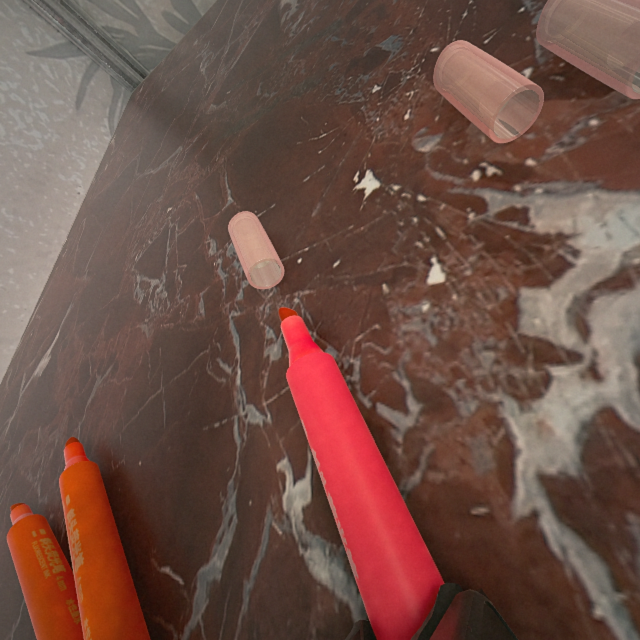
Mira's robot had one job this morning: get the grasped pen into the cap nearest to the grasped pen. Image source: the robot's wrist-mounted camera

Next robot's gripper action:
It's lined up and straight, so push it straight in.
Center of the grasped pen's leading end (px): [285, 309]
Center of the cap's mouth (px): [266, 274]
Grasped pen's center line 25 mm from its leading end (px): [309, 365]
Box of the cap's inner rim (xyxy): [251, 261, 280, 286]
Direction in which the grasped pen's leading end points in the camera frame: [-0.34, -0.67, 0.66]
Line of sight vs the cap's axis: 40°
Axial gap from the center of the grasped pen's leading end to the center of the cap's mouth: 19.6 mm
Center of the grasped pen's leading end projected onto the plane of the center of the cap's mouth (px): [270, 275]
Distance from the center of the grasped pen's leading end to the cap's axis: 1.6 mm
